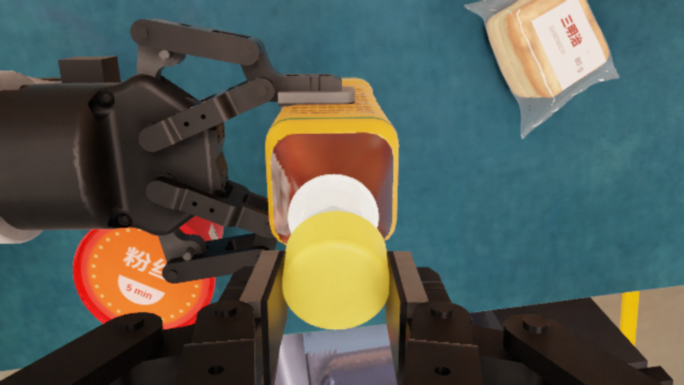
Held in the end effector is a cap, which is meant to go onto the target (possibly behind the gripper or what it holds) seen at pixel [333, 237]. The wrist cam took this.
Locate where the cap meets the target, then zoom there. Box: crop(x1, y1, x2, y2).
crop(260, 170, 410, 320)
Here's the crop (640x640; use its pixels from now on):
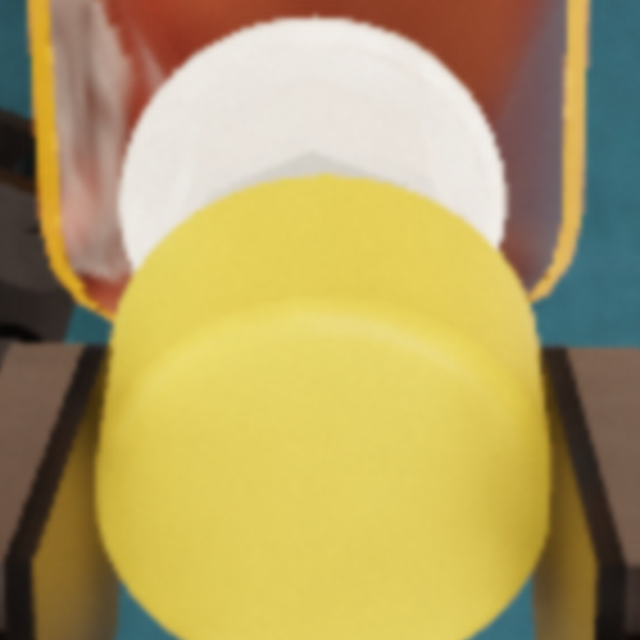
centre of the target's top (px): (314, 287)
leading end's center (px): (324, 362)
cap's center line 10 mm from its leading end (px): (324, 443)
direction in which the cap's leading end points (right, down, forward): [-0.01, -0.44, 0.90]
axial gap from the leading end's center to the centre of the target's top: 13 mm
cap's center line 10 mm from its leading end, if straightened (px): (325, 427)
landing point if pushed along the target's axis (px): (323, 287)
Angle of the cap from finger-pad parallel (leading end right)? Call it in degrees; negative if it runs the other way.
-1.1
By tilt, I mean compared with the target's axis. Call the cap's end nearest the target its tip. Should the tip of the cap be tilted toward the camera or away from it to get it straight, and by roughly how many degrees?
Away from the camera, 7.5°
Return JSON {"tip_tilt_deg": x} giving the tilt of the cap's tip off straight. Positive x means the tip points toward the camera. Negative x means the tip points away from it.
{"tip_tilt_deg": 7.5}
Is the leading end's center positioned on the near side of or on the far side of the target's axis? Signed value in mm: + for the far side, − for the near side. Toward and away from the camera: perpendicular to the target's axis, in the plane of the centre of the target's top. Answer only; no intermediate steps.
0
